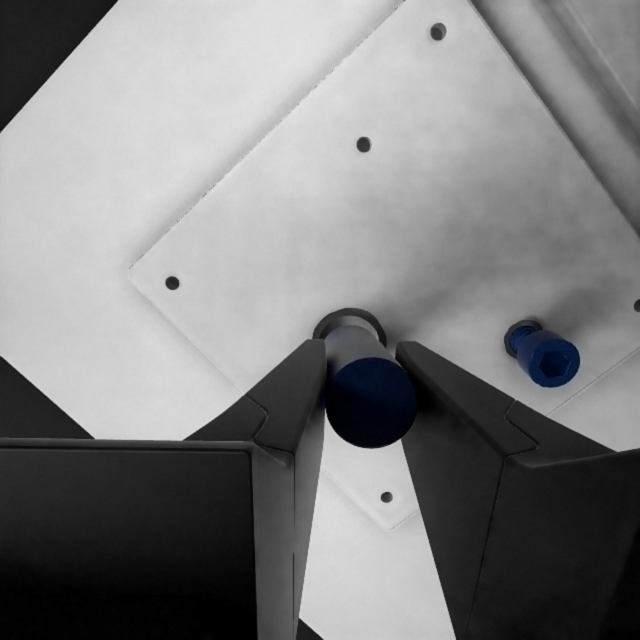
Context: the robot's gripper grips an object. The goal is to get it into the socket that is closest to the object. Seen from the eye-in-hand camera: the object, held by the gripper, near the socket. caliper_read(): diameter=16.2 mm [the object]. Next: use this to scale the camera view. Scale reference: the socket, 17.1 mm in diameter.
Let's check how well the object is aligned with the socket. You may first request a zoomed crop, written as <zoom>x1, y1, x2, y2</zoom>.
<zoom>220, 240, 470, 490</zoom>
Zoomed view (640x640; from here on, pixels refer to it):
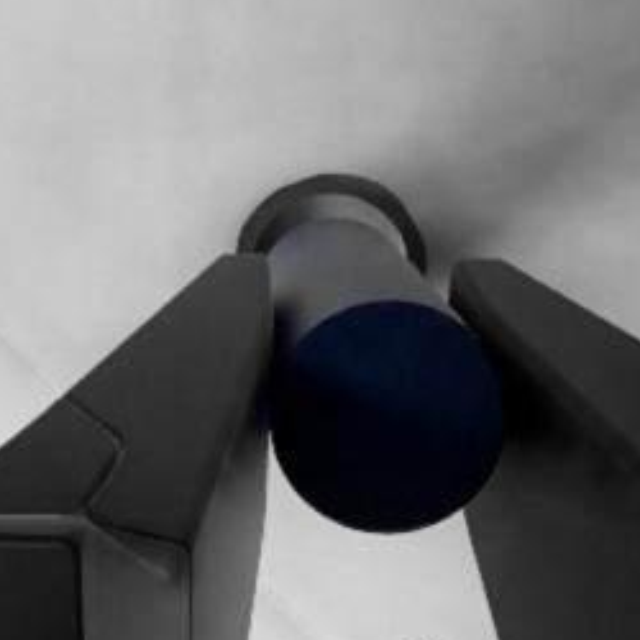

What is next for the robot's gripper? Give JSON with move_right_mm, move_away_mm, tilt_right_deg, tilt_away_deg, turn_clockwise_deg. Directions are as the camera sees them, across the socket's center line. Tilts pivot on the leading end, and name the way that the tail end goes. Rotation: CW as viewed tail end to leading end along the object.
{"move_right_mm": 0.0, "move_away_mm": -0.2, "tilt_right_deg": -3, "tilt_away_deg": 10, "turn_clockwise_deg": 0}
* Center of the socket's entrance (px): (329, 269)
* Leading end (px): (334, 293)
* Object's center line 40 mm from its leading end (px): (375, 387)
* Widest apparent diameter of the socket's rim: 157 px
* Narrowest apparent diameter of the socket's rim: 147 px
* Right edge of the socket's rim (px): (407, 256)
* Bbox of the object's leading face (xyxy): [256, 216, 411, 369]
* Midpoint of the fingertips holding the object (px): (341, 315)
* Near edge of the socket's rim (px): (316, 194)
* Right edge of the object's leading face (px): (410, 280)
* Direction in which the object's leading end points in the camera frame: [-0.02, -0.11, 0.99]
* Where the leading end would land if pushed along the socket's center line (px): (330, 271)
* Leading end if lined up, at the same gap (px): (333, 291)
